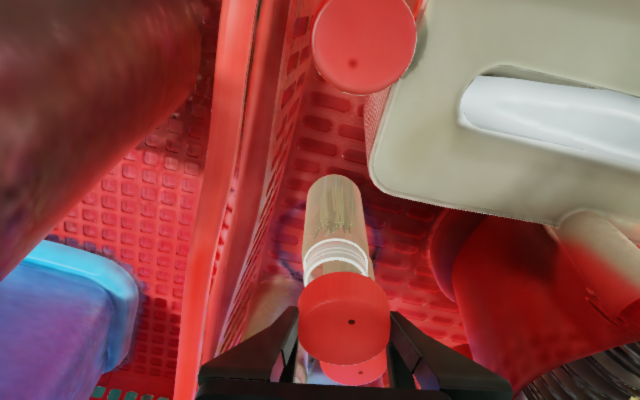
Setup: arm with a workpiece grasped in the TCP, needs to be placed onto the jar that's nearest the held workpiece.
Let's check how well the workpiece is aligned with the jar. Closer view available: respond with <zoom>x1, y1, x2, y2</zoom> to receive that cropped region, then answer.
<zoom>260, 200, 460, 400</zoom>
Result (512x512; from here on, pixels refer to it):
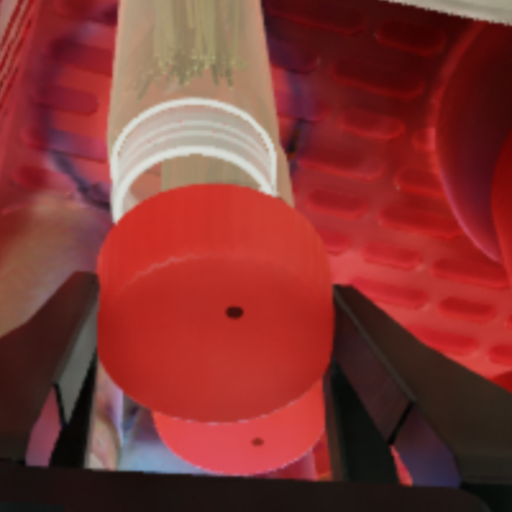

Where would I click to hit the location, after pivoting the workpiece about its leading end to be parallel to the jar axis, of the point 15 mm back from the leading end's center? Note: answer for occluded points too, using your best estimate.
(215,336)

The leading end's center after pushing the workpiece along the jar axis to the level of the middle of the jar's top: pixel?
(208,181)

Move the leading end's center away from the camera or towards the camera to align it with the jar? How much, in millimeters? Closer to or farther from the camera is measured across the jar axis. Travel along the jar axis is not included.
Away, 8.8 mm

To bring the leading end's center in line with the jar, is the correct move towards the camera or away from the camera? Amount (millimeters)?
Away, 8.8 mm

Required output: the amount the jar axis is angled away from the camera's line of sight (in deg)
40°

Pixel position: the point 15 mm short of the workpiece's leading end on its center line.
(214,336)

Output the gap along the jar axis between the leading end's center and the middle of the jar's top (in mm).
27.5 mm

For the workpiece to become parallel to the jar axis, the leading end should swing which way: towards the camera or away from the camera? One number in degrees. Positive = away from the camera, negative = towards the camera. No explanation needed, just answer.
0

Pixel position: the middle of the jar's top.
(194,214)

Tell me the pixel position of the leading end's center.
(212,274)

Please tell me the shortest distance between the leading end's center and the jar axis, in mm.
9.4 mm
